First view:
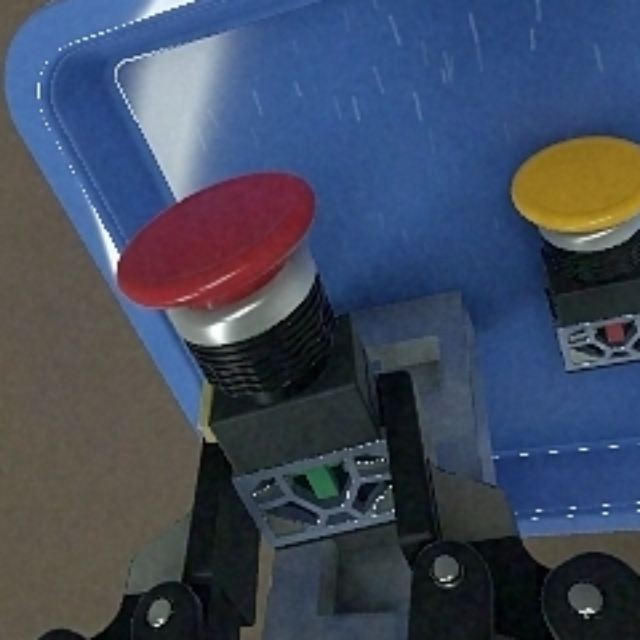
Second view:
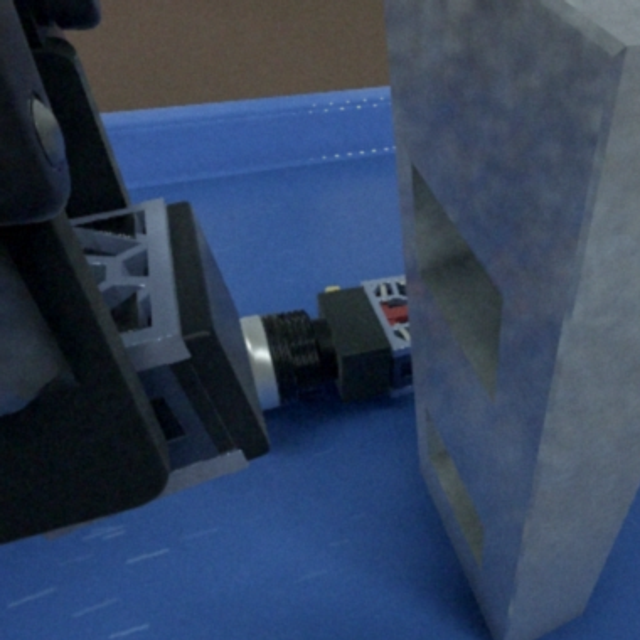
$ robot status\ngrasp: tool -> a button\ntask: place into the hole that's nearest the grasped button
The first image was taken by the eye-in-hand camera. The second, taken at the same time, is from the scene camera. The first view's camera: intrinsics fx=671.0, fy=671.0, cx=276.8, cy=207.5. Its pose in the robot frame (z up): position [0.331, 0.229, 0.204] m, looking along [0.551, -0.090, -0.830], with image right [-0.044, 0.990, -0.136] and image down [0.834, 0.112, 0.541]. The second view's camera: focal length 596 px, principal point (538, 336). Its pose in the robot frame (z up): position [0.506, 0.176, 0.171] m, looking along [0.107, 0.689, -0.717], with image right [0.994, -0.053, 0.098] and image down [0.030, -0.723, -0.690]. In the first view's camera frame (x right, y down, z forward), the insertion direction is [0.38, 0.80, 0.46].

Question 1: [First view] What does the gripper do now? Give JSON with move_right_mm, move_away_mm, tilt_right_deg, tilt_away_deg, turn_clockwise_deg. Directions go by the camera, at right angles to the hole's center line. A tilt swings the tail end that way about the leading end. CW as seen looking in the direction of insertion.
{"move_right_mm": 0.2, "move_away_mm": 2.8, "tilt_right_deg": -1, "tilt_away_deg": -3, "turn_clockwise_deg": 8}
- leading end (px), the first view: (346, 494)
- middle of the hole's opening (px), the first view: (385, 564)
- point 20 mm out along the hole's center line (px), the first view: (360, 518)
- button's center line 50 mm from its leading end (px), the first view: (265, 332)
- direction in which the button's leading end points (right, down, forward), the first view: [0.37, 0.83, 0.42]
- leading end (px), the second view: (228, 319)
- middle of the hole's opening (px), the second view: (452, 281)
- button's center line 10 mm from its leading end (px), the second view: (150, 341)
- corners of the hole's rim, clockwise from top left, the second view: (411, 160), (503, 297), (494, 405), (417, 270)
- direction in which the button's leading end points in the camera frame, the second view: [0.88, -0.32, 0.35]
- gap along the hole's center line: 33 mm
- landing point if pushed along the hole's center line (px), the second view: (449, 265)
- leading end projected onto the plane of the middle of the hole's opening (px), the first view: (389, 573)
